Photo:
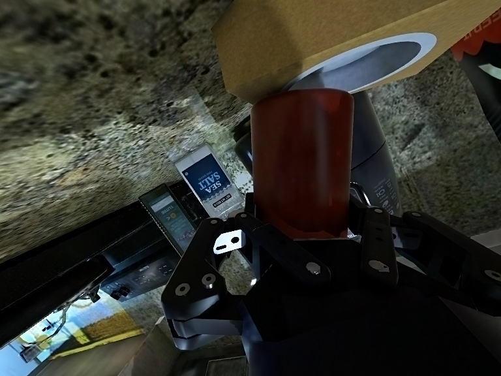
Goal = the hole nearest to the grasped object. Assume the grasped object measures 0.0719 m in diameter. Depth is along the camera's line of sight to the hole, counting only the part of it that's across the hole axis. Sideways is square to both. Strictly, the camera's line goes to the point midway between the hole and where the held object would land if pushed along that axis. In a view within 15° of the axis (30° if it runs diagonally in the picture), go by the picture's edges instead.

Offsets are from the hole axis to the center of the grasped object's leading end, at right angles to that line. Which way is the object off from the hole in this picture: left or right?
left
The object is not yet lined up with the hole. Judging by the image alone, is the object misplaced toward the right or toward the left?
Toward the left
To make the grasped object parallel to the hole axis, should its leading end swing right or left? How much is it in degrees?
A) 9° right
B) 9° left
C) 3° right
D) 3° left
B
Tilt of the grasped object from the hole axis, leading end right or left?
Right
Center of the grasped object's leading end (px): [298, 103]
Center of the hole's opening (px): [343, 80]
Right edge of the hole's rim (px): [416, 56]
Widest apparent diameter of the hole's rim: 144 px
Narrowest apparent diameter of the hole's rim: 34 px
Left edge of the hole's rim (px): [286, 99]
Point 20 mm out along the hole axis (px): [347, 111]
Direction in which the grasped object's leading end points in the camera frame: [-0.04, -0.98, -0.17]
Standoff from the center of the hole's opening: 5.7 mm
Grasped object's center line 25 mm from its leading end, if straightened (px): [304, 137]
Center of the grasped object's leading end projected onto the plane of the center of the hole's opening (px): [297, 95]
